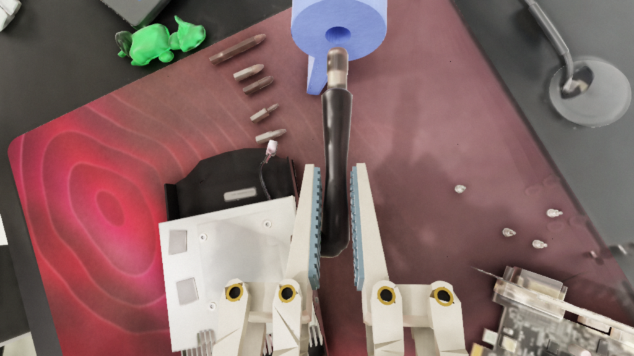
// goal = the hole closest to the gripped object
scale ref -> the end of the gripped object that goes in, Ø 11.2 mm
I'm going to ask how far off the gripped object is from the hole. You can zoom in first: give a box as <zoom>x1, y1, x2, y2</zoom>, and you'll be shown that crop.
<zoom>280, 0, 410, 130</zoom>
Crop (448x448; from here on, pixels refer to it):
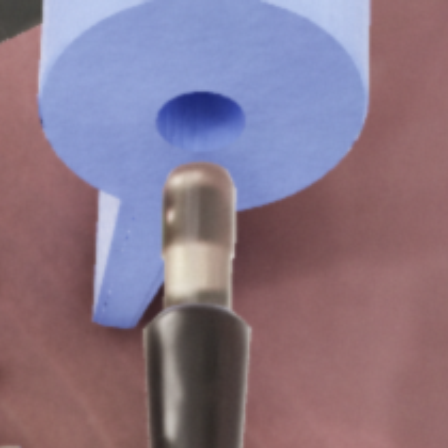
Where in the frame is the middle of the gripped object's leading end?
(199,176)
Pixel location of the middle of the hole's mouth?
(200,122)
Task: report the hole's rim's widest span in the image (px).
90 px
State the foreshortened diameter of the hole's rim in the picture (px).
60 px
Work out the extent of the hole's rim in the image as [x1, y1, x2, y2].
[155, 91, 245, 151]
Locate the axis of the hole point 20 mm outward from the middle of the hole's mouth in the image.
(196,241)
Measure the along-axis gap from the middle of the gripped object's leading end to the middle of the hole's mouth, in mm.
11.7 mm
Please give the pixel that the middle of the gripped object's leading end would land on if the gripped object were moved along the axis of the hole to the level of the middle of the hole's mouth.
(201,105)
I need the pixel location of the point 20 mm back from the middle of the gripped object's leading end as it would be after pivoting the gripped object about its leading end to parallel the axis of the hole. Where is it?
(194,300)
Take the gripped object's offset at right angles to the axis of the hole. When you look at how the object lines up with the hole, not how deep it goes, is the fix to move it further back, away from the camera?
Yes
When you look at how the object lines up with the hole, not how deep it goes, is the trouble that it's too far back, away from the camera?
No
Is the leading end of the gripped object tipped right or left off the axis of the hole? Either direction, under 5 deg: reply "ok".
ok
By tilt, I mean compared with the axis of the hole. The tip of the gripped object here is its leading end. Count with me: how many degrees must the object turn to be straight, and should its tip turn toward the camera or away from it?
8 degrees, away from the camera.
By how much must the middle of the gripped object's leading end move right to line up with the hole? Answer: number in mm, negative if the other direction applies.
-0.1
